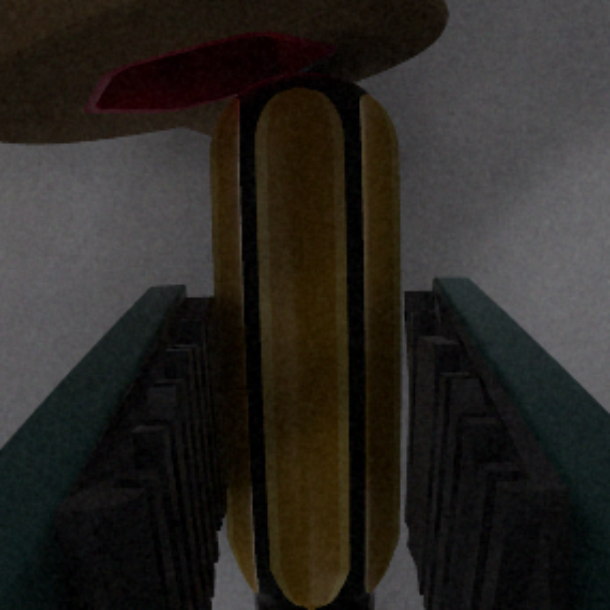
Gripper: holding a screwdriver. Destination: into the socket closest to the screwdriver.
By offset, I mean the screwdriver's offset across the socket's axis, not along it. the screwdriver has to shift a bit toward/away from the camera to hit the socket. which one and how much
toward, 6 mm

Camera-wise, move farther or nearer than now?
Nearer

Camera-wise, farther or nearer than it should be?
Farther

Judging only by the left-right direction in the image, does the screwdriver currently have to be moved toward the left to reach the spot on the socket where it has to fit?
Yes

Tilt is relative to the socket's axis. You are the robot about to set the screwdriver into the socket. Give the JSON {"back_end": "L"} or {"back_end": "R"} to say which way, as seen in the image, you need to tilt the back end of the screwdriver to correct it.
{"back_end": "R"}
